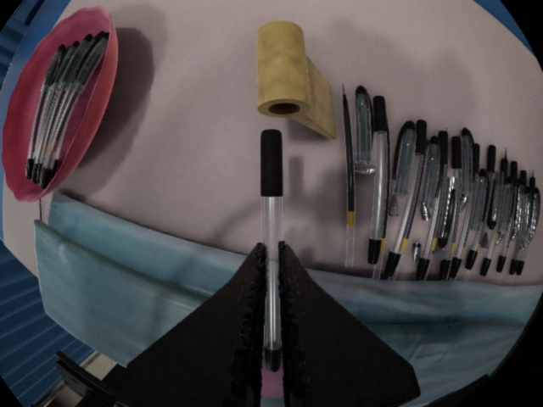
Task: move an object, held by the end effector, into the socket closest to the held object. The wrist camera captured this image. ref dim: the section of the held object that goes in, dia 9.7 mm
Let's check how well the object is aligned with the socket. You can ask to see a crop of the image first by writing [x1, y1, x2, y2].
[210, 80, 340, 210]
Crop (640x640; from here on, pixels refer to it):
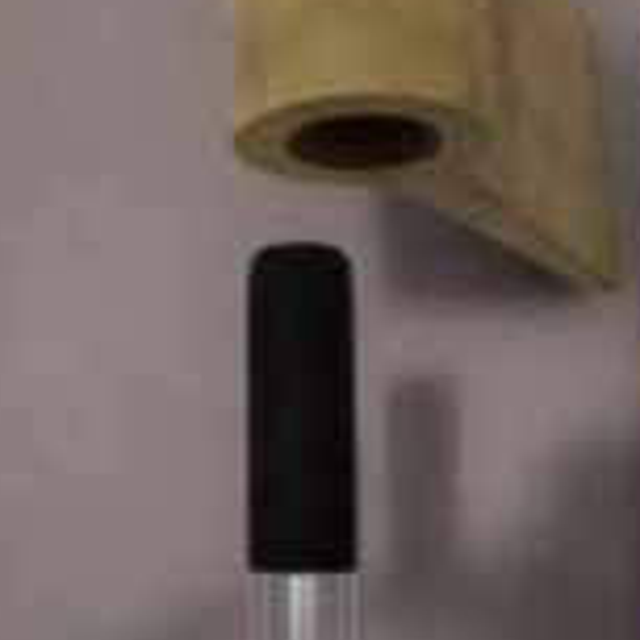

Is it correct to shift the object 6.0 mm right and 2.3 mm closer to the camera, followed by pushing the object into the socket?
Yes. It's already straight, so go ahead.
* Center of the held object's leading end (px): [299, 253]
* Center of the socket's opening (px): [363, 144]
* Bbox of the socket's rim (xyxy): [283, 114, 442, 170]
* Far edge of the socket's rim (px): [362, 170]
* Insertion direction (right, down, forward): [-0.03, -1.00, -0.05]
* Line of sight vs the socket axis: 69°
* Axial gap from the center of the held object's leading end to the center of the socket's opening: 9.5 mm
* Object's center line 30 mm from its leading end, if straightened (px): [310, 589]
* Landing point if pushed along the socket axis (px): [296, 155]
